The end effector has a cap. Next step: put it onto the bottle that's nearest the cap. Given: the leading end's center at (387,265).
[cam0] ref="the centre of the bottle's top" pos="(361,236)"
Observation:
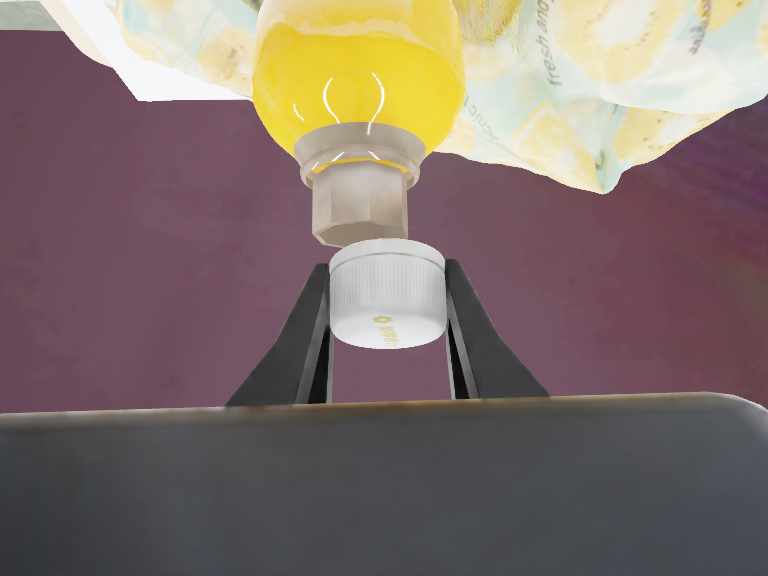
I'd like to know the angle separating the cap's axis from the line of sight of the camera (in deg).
64°
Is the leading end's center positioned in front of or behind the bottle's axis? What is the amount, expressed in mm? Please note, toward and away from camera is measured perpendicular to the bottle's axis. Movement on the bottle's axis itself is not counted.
Behind, 3 mm
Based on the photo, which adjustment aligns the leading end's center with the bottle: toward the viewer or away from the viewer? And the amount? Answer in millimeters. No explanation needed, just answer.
Toward, 3 mm
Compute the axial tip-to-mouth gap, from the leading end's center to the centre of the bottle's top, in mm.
7 mm
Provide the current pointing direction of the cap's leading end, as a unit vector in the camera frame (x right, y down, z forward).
[-0.01, -0.92, 0.40]
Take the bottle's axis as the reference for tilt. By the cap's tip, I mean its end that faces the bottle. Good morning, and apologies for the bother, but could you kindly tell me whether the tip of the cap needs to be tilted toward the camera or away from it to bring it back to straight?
Toward
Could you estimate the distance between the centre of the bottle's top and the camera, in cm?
16.1 cm
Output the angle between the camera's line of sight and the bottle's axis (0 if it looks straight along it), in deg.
72°
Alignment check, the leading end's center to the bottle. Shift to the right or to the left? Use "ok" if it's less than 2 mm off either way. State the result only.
Left
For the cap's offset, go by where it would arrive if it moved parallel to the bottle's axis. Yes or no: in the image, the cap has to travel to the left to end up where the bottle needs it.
Yes
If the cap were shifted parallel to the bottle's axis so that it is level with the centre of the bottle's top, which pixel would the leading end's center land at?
(387,239)
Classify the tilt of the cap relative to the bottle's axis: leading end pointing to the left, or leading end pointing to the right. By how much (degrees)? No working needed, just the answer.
Right, 1°
